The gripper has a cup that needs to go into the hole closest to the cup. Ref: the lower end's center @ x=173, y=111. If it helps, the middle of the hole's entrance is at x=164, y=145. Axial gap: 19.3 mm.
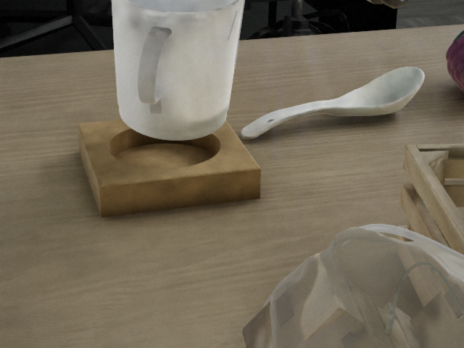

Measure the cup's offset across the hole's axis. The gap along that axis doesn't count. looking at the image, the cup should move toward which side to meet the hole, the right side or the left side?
the left side
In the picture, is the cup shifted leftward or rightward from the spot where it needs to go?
It's shifted rightward.
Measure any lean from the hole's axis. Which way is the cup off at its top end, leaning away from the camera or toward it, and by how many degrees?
Toward the camera, 10°
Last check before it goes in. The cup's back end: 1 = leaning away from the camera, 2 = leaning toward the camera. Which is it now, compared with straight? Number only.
2
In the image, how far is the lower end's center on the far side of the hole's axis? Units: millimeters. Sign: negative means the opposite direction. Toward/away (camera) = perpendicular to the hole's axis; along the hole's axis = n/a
6
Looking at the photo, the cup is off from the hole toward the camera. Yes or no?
No
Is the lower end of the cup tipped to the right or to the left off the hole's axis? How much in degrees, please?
3° left
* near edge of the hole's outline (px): x=164, y=169
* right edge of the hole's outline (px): x=220, y=143
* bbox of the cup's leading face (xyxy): [119, 84, 226, 140]
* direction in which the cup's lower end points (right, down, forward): [-0.07, 0.81, 0.58]
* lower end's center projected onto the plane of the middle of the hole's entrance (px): x=173, y=141
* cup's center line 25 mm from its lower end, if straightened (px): x=172, y=72
